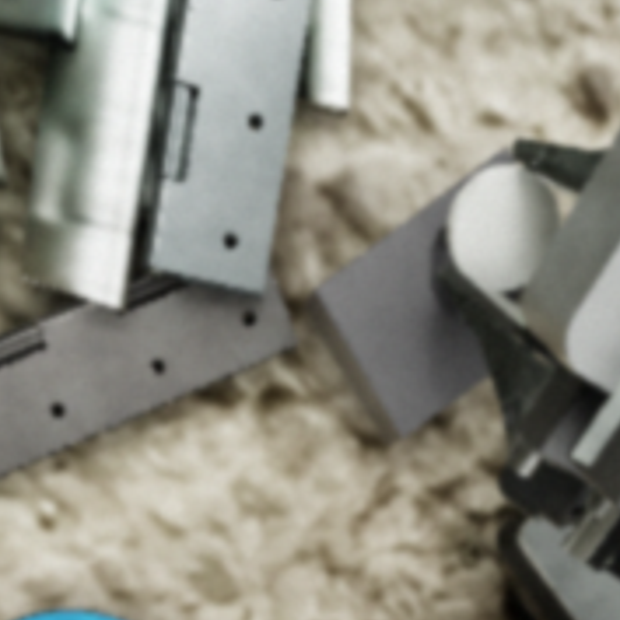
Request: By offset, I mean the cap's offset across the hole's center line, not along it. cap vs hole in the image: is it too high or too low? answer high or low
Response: high

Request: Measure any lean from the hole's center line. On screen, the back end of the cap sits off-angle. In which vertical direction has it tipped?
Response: Down

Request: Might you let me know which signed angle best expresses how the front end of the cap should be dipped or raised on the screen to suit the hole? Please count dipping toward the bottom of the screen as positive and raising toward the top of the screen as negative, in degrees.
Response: +22°

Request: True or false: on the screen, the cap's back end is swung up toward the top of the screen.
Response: False

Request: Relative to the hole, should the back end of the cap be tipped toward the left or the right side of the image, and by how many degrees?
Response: Toward the right side, 10 degrees

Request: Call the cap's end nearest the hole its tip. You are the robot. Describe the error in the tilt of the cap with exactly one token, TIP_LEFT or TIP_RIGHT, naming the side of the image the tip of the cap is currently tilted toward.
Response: TIP_RIGHT

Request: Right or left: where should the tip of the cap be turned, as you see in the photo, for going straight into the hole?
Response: left
